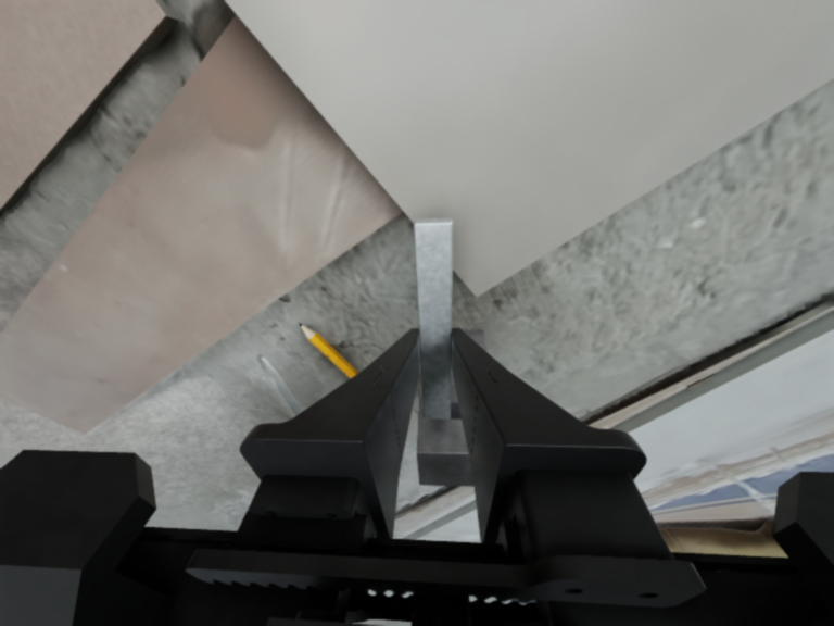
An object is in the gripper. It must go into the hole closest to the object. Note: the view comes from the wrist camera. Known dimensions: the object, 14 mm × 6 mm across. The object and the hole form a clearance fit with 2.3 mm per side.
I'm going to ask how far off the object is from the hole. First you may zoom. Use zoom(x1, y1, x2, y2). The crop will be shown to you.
zoom(390, 330, 520, 460)
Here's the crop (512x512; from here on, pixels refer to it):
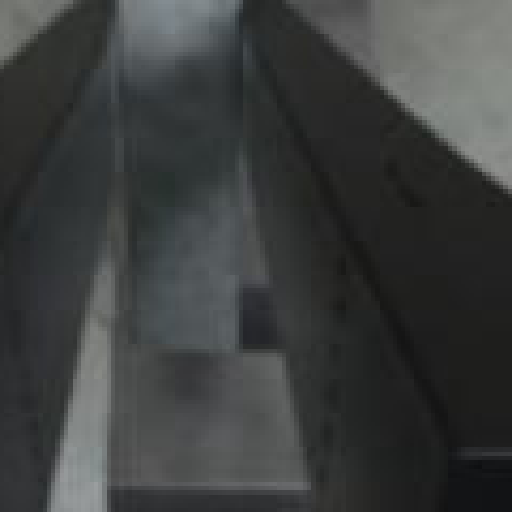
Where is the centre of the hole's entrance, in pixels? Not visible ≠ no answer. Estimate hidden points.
[223, 317]
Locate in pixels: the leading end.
[185, 335]
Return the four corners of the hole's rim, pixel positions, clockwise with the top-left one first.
[157, 285], [287, 286], [293, 351], [156, 349]
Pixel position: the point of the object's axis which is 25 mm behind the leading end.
[183, 192]
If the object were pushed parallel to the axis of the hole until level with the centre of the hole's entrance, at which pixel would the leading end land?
[186, 356]
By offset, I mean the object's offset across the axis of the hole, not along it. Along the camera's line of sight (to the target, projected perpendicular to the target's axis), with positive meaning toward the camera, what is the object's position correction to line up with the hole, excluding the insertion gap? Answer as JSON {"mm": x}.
{"mm": -6.4}
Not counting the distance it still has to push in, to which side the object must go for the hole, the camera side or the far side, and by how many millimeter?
To the far side, 6.4 mm.
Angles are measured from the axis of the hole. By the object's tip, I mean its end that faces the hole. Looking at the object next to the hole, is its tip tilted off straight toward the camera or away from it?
Its tip is tilted off toward the camera.
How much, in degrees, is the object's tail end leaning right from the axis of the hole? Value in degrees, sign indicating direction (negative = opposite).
-0.2
